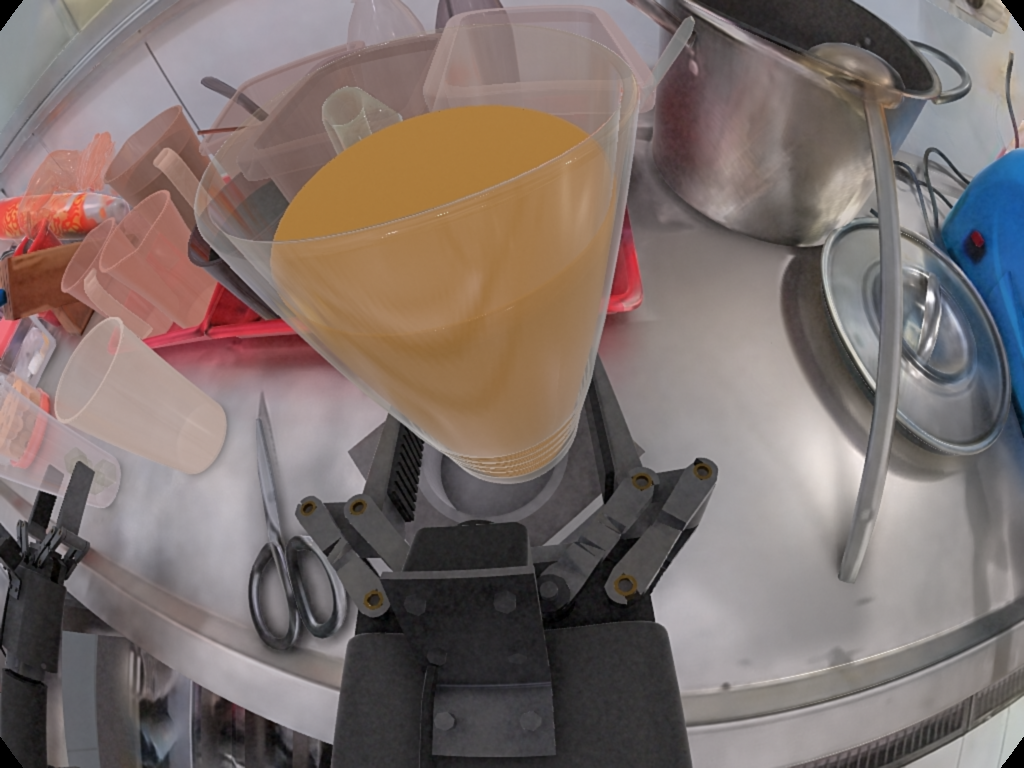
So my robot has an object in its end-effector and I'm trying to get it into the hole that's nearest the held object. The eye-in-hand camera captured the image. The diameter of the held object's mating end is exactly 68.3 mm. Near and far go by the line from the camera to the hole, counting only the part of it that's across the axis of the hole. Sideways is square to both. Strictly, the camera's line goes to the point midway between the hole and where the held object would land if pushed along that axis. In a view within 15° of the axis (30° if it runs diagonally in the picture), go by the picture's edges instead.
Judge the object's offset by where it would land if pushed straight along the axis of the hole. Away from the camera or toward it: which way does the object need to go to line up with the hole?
toward

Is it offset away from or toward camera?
Away

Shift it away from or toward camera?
Toward

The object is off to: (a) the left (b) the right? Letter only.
b
